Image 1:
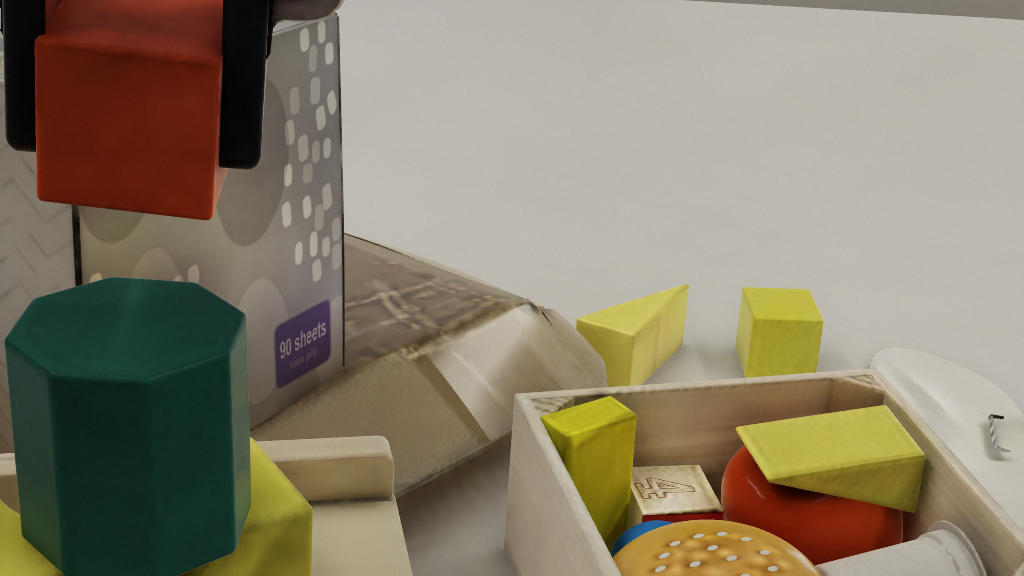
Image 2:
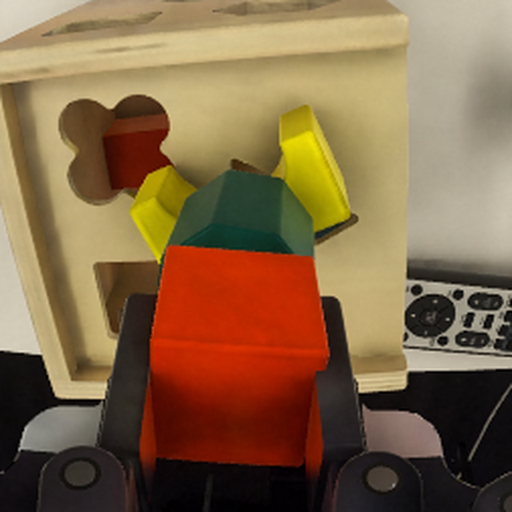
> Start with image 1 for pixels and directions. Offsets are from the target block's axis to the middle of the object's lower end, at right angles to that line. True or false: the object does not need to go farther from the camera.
True
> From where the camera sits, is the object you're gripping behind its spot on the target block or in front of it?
Behind
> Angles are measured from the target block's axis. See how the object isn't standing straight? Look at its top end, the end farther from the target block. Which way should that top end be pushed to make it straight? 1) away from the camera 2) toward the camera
1
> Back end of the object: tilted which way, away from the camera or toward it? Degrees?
Toward the camera, 5.2°
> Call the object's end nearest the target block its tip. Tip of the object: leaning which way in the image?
Left
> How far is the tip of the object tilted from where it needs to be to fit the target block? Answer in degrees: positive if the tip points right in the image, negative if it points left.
-3.0°
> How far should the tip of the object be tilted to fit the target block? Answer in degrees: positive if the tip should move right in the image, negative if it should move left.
+3.0°
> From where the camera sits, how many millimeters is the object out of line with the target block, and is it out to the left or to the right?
3.3 mm, to the right
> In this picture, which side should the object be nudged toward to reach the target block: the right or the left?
It should be nudged toward the left.
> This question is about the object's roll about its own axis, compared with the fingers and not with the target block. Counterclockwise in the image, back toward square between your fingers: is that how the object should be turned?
Yes
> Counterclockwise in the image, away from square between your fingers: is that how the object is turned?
No
